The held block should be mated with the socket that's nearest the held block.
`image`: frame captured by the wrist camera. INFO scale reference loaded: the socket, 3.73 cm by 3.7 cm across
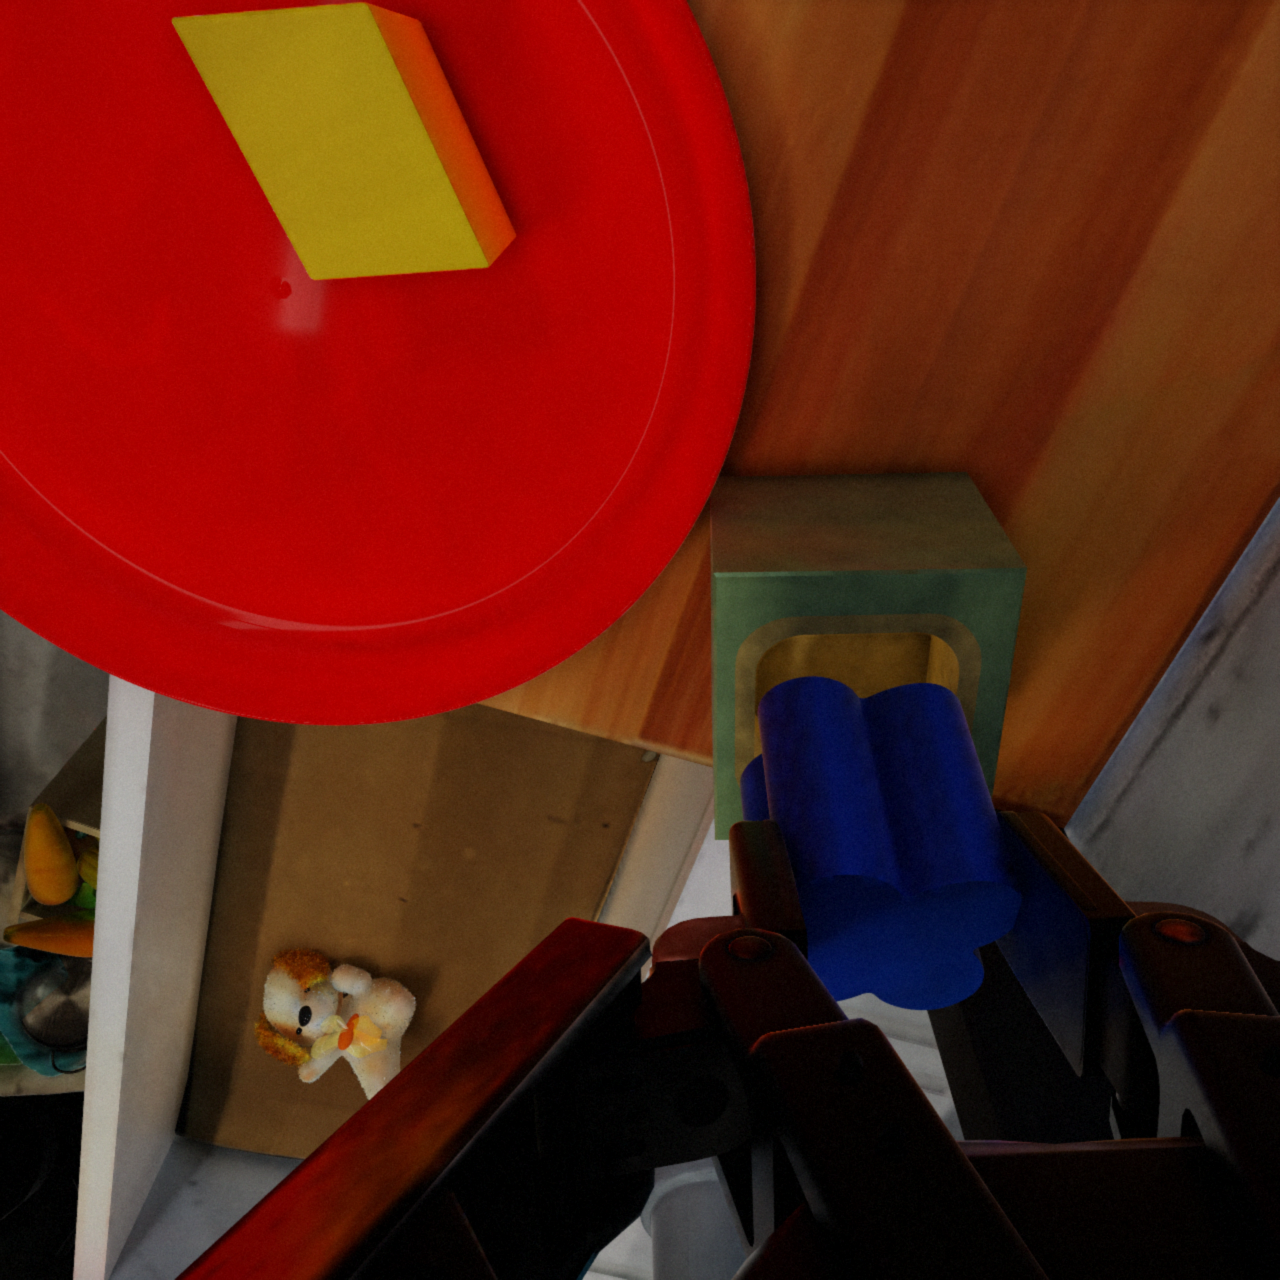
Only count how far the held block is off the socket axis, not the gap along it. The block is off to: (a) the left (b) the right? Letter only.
a
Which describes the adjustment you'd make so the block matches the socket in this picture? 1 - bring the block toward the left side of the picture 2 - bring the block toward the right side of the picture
2
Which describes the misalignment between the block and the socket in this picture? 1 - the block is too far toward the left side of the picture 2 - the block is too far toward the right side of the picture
1
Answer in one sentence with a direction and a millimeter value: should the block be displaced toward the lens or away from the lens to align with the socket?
It should be displaced 2.5 mm away from the lens.
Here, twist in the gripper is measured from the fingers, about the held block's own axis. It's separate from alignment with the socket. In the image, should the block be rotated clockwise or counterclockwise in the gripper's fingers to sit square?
counterclockwise
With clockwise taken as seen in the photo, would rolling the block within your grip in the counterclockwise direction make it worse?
No
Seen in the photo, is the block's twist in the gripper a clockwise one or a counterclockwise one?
It's a clockwise twist.
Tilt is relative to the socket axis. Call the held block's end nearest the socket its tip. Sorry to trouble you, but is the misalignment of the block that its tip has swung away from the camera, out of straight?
No
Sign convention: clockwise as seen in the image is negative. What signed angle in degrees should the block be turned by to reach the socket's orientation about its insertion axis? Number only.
8
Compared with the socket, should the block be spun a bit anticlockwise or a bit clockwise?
anticlockwise
